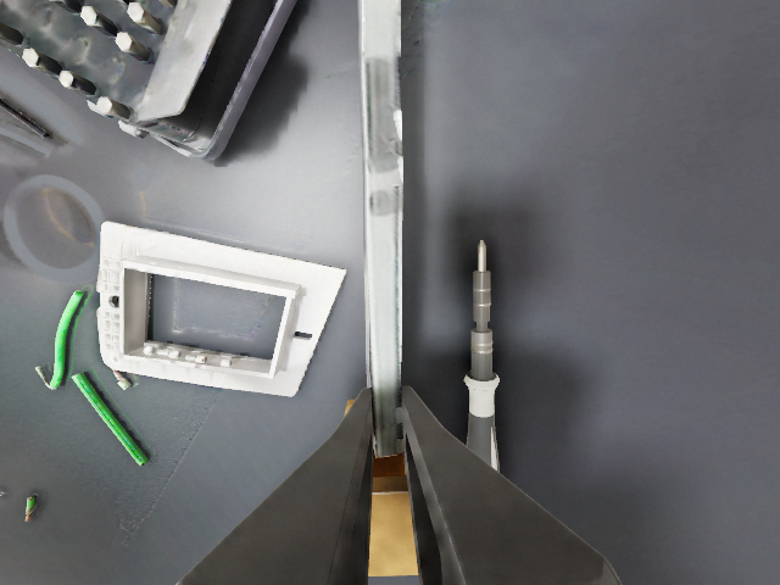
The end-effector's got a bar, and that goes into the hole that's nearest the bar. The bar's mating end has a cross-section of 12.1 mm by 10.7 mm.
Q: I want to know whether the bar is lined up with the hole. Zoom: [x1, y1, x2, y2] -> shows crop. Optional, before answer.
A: [300, 320, 500, 520]
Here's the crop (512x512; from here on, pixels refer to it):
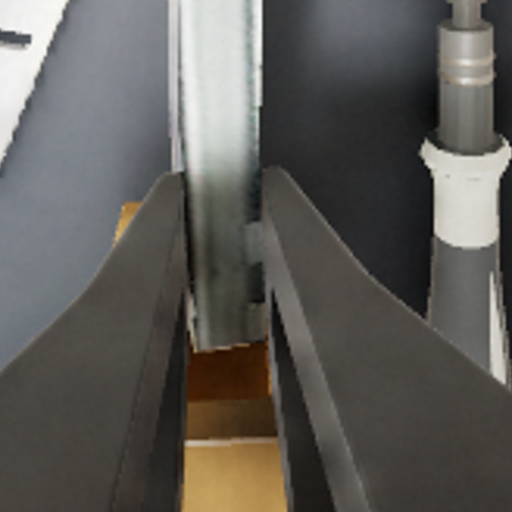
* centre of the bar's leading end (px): (222, 324)
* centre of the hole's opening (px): (224, 363)
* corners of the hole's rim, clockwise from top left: (182, 330), (266, 327), (271, 399), (176, 402)
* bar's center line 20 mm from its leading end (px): (218, 197)
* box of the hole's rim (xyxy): [176, 327, 271, 402]
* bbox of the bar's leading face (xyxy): [180, 293, 267, 358]
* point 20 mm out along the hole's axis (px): (217, 234)
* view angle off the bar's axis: 53°
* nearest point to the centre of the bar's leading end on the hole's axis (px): (223, 344)
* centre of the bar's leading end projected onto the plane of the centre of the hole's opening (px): (223, 341)
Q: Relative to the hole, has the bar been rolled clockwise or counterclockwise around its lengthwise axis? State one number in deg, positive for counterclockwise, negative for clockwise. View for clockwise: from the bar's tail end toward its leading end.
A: +12
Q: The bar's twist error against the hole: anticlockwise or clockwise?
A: The twist error is anticlockwise.
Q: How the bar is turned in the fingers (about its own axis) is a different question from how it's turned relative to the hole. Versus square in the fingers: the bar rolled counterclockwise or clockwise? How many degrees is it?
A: 10° counterclockwise
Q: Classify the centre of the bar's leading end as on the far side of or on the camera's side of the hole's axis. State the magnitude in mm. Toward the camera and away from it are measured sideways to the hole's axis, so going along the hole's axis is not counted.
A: 4 mm to the far side
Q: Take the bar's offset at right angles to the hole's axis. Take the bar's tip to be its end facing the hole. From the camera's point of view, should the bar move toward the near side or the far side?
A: Toward the near side.
